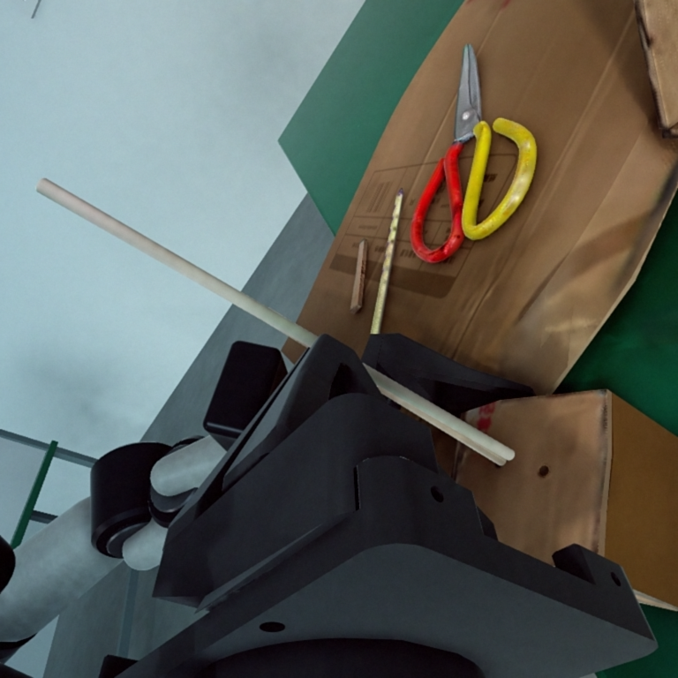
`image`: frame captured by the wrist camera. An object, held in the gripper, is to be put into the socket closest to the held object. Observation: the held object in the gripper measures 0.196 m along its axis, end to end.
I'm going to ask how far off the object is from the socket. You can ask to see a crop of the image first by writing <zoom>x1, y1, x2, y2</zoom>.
<zoom>460, 400, 570, 510</zoom>
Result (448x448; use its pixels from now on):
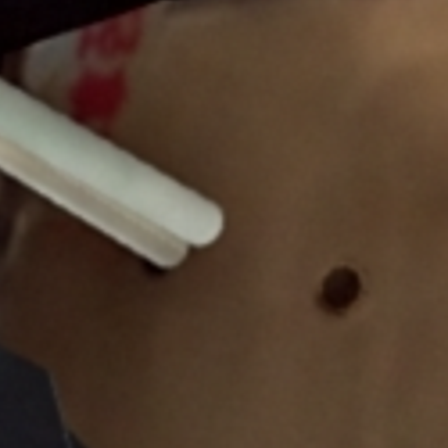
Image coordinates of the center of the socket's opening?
(341, 287)
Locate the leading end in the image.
(207, 226)
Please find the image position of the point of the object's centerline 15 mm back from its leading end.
(112, 171)
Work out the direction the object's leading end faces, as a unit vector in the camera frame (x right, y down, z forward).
[0.78, 0.47, 0.41]
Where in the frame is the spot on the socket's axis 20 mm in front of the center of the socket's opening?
(221, 226)
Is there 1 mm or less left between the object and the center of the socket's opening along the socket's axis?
no
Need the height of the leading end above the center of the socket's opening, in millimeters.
11 mm
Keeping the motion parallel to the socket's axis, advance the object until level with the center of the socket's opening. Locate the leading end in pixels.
(272, 259)
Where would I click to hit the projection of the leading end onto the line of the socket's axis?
(275, 254)
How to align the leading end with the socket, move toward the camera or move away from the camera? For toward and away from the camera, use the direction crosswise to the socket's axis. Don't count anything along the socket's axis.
toward
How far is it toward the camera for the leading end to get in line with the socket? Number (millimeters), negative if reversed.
+9
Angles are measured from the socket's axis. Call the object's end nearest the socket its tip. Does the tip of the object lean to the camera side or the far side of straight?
It leans to the camera side, by 3°.
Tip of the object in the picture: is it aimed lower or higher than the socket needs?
lower
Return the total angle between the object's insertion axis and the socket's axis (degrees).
4 deg
